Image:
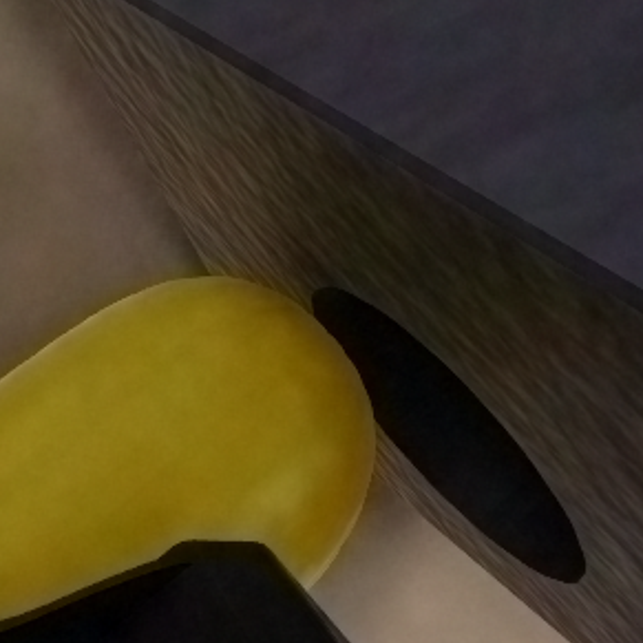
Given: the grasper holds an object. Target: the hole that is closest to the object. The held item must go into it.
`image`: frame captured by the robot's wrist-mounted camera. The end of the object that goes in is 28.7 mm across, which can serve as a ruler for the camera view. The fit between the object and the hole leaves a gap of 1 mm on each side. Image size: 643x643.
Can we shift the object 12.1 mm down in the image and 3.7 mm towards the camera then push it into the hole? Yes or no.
No. Tilt the object's back end 4° away from the camera, pivoting on its leading end. Then make that move, and push it straight in.
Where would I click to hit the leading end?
(323, 340)
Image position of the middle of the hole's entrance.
(441, 436)
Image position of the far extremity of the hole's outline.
(404, 456)
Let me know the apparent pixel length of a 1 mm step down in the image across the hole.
12.7
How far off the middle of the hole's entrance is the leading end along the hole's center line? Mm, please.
1.1 mm
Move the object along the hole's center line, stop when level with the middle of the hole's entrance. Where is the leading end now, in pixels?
(333, 331)
